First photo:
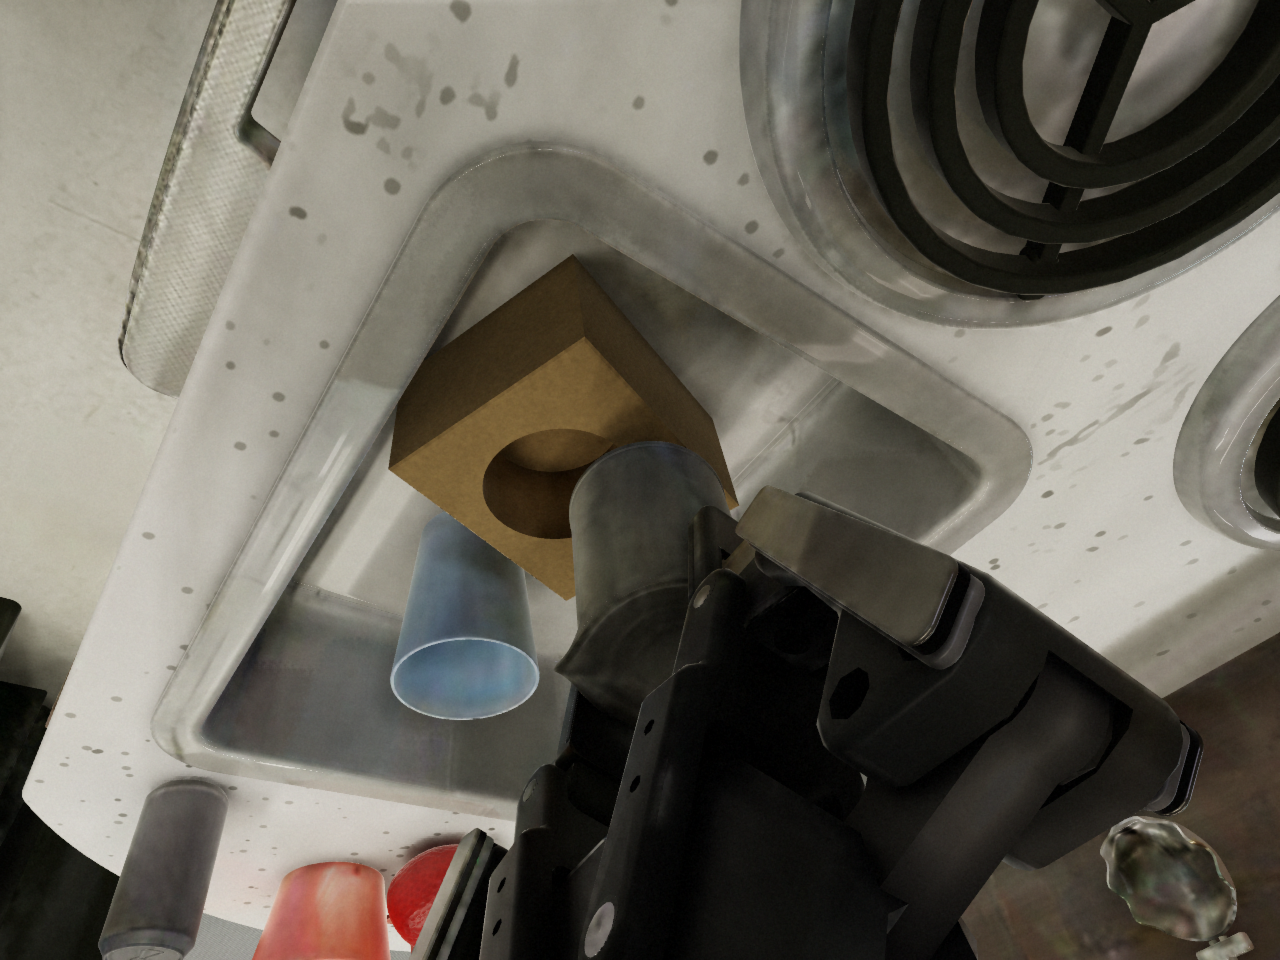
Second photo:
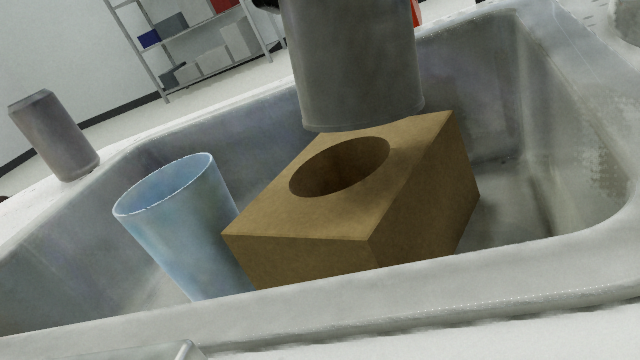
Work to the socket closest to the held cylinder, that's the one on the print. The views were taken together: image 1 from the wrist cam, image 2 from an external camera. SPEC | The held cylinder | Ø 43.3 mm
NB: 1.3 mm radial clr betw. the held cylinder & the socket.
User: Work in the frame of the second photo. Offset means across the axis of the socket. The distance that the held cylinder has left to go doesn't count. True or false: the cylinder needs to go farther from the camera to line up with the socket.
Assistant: True
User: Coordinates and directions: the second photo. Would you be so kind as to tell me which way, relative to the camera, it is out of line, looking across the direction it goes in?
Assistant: Toward the camera
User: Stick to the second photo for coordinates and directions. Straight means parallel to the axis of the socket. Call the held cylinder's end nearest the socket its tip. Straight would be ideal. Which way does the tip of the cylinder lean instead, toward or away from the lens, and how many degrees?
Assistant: Toward the lens, 5°
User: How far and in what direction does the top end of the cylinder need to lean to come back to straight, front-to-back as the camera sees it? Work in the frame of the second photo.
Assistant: 5° toward the camera
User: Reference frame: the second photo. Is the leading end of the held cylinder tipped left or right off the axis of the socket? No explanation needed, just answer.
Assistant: Left
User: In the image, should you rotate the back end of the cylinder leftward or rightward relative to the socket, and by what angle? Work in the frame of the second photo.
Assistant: Leftward, 13°
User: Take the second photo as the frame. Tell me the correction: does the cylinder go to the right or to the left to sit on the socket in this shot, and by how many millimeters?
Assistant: To the left, 17 millimeters
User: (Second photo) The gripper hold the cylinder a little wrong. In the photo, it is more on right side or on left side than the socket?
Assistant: Right side
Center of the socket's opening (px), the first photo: [559, 487]
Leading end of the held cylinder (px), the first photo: [647, 510]
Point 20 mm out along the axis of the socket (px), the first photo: [563, 535]
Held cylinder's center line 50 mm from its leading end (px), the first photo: [671, 628]
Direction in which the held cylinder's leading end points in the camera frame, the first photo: [-0.10, -0.49, 0.86]
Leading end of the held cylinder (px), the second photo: [362, 113]
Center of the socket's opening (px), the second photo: [338, 164]
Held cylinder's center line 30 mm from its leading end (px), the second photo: [347, 26]
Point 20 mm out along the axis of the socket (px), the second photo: [318, 123]
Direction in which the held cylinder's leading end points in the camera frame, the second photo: [0.20, 0.92, 0.34]
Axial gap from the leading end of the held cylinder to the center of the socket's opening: 23 mm
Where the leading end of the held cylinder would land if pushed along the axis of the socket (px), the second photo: [384, 167]
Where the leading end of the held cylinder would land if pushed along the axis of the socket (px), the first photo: [637, 455]
